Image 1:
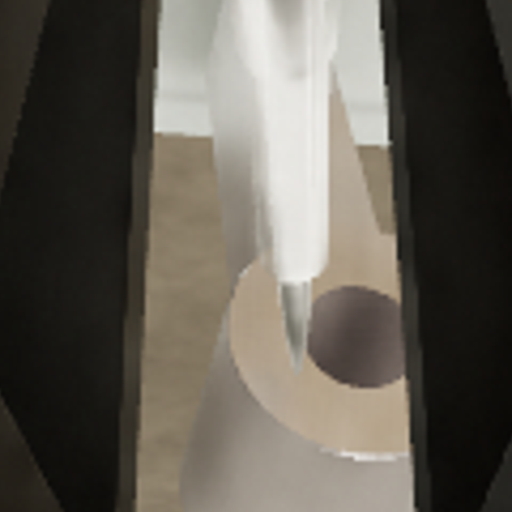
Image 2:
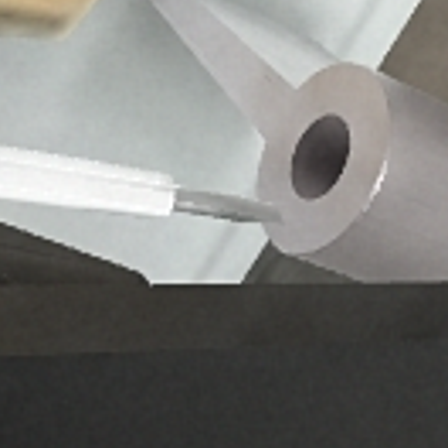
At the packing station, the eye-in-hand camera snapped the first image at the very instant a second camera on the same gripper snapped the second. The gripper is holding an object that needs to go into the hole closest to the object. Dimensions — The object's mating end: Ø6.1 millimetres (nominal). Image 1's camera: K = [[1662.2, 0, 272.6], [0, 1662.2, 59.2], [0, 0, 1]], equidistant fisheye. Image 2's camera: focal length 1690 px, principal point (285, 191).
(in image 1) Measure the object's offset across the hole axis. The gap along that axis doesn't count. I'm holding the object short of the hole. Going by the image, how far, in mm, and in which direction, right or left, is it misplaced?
5.1 mm, left
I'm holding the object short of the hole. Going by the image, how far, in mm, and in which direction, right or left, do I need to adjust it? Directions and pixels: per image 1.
5.1 mm, right
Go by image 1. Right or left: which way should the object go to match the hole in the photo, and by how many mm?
Right, 5.1 mm
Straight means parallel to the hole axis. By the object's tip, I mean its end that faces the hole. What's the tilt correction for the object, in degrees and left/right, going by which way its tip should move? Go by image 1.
11° left
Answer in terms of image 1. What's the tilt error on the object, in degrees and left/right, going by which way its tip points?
11° right
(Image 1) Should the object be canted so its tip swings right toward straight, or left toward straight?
Left
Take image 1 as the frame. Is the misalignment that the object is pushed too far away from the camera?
No
